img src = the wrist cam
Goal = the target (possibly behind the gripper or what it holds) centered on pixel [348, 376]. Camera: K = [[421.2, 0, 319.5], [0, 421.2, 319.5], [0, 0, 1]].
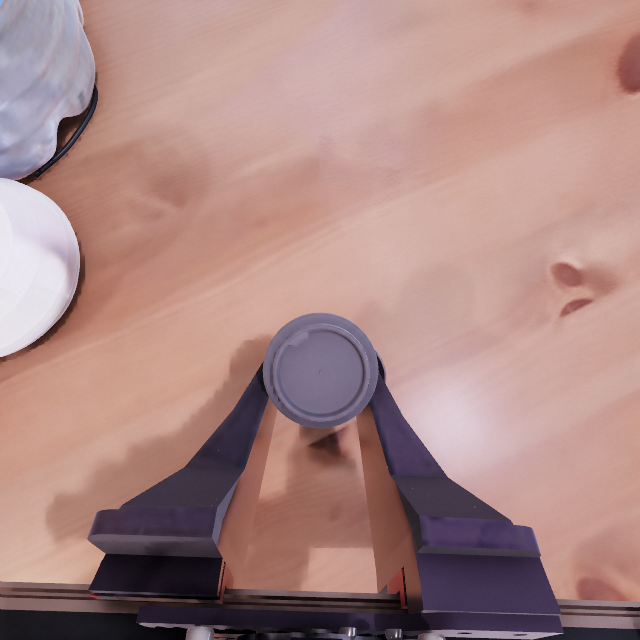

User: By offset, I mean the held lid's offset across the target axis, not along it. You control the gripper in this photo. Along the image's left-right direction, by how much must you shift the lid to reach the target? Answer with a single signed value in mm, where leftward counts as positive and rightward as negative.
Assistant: -11.2 mm
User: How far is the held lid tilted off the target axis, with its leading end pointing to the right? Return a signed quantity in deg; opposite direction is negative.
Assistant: -1
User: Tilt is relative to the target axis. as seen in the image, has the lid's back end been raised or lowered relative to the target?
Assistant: it's been lowered.
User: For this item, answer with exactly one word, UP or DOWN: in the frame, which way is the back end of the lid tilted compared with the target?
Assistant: DOWN
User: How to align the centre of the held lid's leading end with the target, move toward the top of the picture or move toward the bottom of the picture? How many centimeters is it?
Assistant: 0.02 cm up
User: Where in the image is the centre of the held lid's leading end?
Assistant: [320, 369]
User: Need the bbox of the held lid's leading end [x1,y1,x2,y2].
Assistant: [263, 312, 377, 425]
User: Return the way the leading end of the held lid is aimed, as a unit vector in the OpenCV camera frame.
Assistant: [-0.03, -0.03, 1.00]
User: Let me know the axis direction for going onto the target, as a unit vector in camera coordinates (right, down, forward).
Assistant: [0.00, 0.20, 0.98]
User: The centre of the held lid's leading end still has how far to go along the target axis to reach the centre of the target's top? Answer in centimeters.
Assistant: Hard to tell from nearly end-on: about 3.10 to 4.90 cm. A look from the side would help.
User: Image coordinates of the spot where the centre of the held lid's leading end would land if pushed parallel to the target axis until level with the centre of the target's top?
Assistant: [320, 376]
